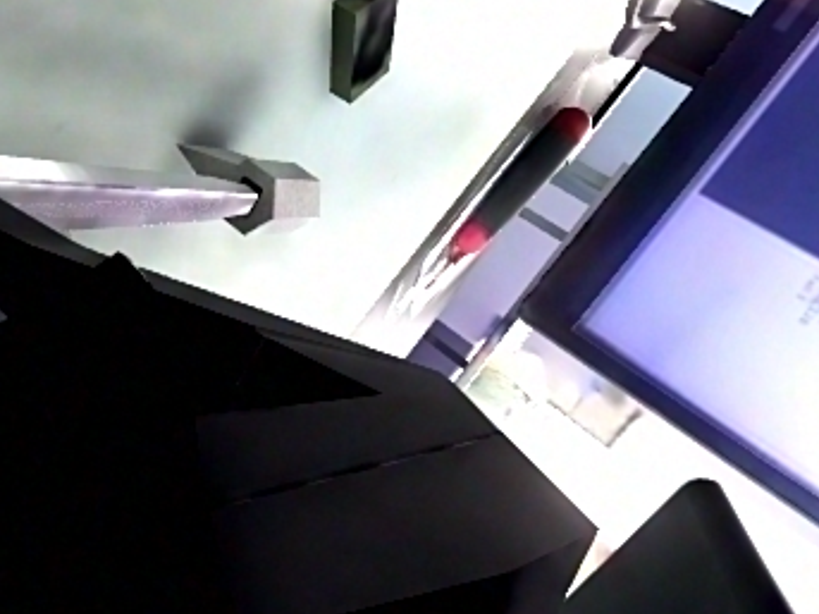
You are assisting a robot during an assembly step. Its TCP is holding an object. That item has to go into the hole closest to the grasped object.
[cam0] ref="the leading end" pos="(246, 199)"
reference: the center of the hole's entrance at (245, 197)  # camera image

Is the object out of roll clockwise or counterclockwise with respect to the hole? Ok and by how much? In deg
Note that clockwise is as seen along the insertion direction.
clockwise, 7 degrees

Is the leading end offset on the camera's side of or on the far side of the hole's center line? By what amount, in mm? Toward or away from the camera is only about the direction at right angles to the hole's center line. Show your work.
Leading end at (246, 199), hole at (245, 197)
Gap along the axis ≈ 4.9 mm
Pushed straight in, it lands at (257, 199)
Its miss has a component of 11.9 px towards the camera
Scale that way ≈ 3.29 px/mm
Offset = 11.9 / 3.29 = 3.6 mm
So: camera's side, 3.6 mm

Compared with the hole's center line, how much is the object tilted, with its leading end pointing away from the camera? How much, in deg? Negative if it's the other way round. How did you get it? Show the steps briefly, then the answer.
If it were straight, the object would be seen about 33° from end-on
It's seen about 33° from end-on
Its back end leans 33 - 33 = 0°
So: 0

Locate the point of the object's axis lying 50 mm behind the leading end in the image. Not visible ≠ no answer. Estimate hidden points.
(99, 197)

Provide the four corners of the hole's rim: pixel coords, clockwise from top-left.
(243, 174), (263, 189), (247, 220), (227, 204)

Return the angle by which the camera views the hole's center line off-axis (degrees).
34 degrees

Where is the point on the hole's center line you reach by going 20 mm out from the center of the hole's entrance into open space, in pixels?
(197, 196)

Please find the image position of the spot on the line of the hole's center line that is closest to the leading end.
(234, 197)

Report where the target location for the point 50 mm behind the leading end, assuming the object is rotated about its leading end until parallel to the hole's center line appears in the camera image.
(99, 198)
